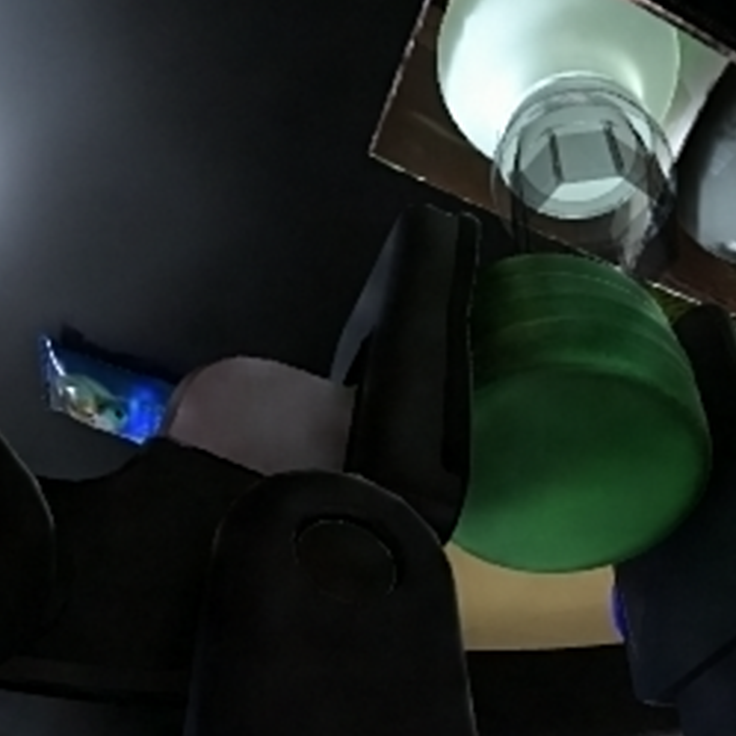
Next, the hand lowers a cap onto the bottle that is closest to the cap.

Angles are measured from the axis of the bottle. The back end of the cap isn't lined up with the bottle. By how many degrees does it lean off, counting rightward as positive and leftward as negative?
+3°
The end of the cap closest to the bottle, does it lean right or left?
It leans left.
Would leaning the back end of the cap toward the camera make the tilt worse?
Yes
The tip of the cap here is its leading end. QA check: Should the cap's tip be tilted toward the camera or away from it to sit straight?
The tip should be tilted 4° toward the camera.
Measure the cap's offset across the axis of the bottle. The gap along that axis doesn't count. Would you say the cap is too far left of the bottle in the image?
Yes
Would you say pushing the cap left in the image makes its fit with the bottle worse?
Yes
